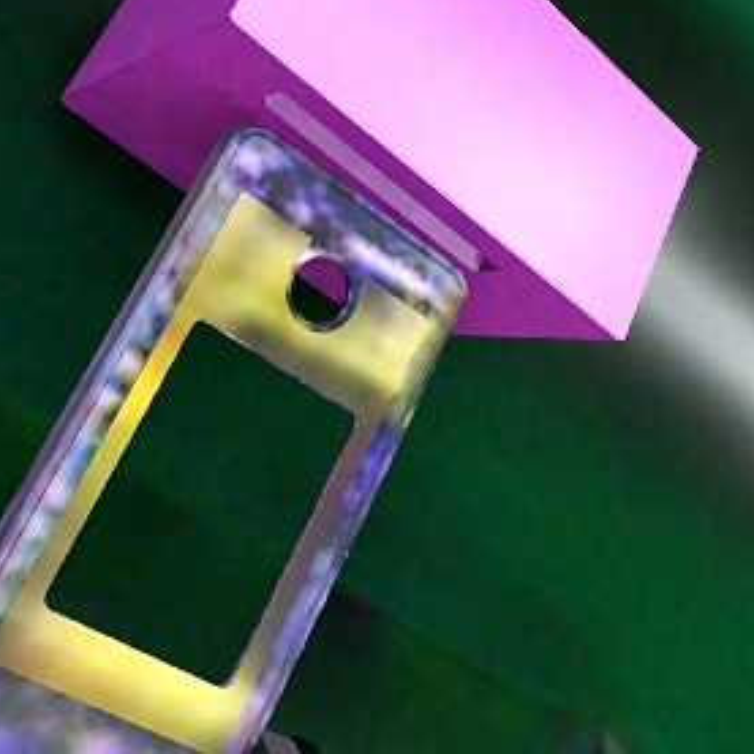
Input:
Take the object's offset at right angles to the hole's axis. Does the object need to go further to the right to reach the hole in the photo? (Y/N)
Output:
Y
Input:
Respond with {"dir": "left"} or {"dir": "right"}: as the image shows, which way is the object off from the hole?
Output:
{"dir": "left"}
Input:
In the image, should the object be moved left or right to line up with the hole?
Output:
Right
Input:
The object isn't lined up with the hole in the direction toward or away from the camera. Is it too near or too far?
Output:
Too near
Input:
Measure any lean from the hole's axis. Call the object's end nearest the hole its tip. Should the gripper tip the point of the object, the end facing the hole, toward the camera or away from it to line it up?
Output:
Away from it
